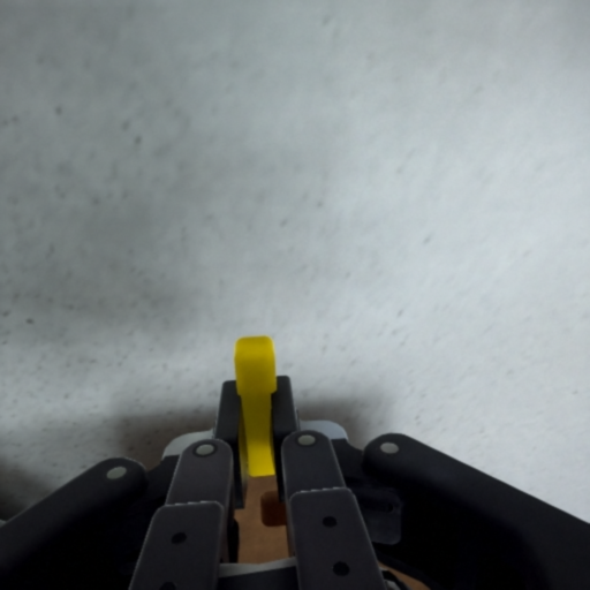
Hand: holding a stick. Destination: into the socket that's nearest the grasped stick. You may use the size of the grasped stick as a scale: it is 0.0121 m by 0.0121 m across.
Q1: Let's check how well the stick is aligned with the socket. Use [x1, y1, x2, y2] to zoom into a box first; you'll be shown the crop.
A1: [110, 300, 340, 530]
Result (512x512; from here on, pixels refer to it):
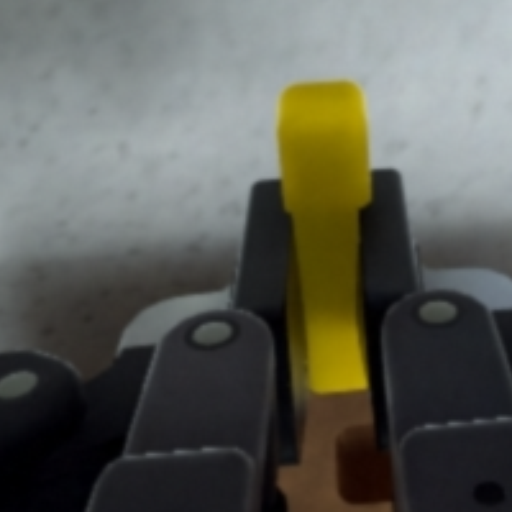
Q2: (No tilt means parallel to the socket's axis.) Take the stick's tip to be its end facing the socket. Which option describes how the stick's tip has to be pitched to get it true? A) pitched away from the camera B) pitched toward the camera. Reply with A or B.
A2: A
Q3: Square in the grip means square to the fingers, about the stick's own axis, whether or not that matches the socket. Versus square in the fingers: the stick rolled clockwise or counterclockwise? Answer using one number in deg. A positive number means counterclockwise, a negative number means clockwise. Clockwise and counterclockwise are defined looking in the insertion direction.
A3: 0.2
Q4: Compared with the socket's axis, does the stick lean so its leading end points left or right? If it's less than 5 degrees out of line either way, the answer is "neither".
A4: neither
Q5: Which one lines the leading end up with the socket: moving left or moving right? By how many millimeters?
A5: right, 5.1 mm
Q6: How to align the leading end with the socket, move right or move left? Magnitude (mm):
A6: right, 5.1 mm
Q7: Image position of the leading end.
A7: (341, 367)
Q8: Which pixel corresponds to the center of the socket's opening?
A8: (375, 462)
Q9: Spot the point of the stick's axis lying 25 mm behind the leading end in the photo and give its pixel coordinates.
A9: (332, 252)
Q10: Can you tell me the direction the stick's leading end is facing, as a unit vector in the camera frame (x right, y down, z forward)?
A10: [0.02, 0.88, 0.48]
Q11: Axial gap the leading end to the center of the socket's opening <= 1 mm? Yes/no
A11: no
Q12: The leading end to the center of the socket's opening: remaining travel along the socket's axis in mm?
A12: 30.6 mm
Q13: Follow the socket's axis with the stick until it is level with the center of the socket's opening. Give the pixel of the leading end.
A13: (347, 465)
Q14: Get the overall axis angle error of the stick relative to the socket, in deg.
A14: 7.0 degrees
